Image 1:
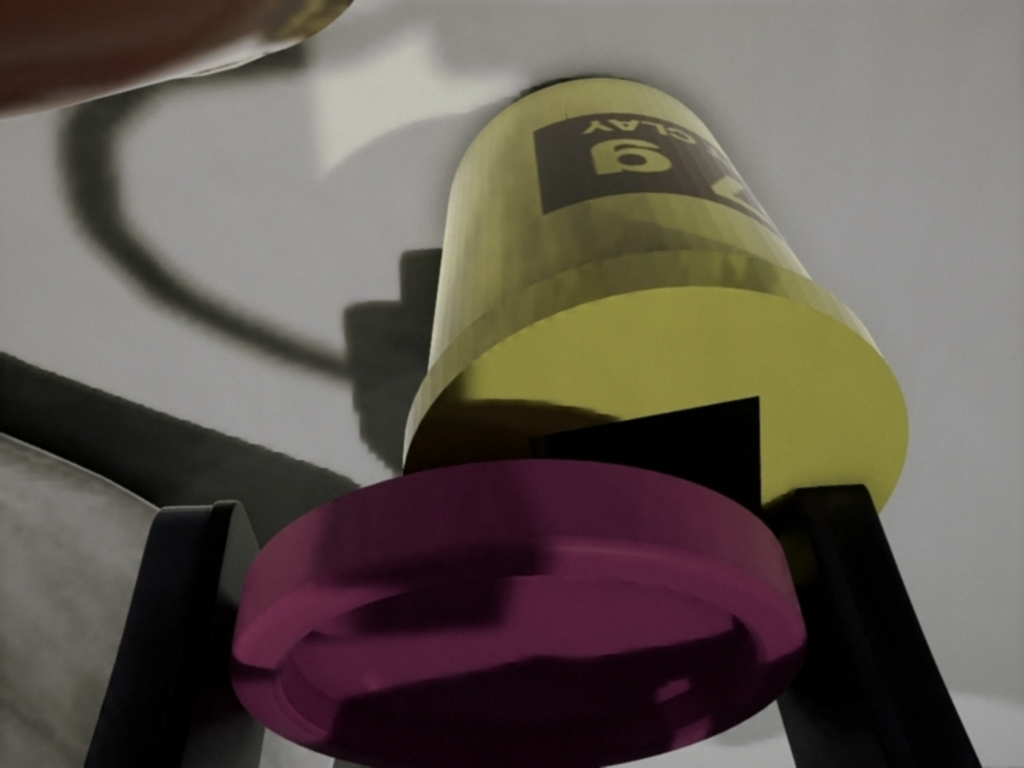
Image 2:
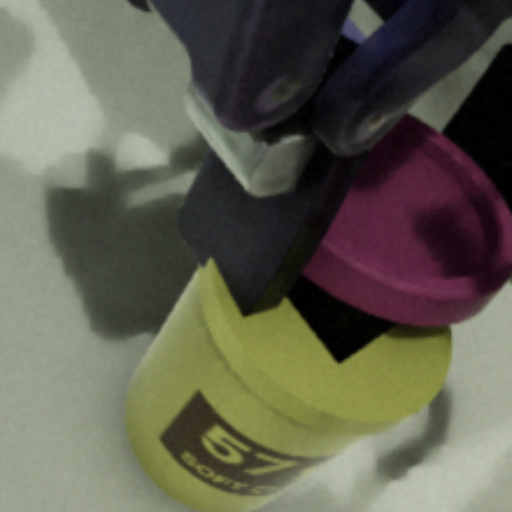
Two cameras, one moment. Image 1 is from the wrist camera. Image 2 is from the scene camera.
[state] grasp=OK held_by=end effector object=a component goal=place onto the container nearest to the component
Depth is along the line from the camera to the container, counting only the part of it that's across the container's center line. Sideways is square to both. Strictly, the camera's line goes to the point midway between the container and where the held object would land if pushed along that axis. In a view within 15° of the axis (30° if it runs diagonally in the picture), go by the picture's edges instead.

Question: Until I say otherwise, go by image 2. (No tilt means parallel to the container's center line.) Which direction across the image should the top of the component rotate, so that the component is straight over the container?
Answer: Right
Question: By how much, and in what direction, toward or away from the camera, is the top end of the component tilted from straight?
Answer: 4° away from the camera
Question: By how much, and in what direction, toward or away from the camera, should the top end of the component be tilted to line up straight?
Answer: 4° toward the camera
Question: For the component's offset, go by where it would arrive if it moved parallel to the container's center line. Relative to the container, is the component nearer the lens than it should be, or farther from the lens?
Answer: Farther
